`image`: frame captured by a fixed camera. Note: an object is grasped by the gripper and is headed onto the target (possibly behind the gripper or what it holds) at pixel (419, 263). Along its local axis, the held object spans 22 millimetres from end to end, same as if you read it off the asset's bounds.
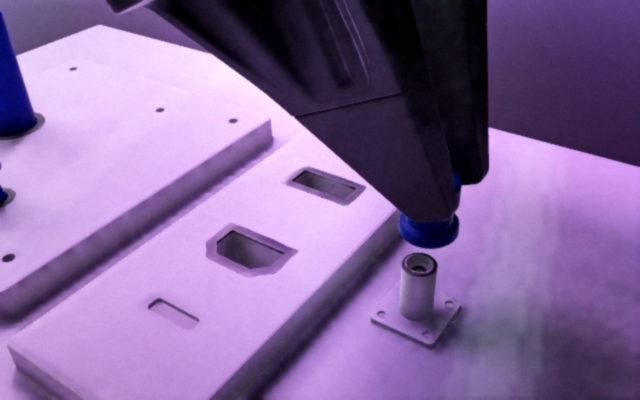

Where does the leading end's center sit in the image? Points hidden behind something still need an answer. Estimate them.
[428, 230]

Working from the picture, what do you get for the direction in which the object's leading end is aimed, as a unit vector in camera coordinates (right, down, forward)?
[0.04, 0.80, 0.59]

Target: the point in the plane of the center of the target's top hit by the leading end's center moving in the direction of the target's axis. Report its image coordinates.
[427, 240]

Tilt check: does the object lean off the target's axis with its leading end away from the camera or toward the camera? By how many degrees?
1.8° away

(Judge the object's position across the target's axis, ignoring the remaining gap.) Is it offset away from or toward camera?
Away
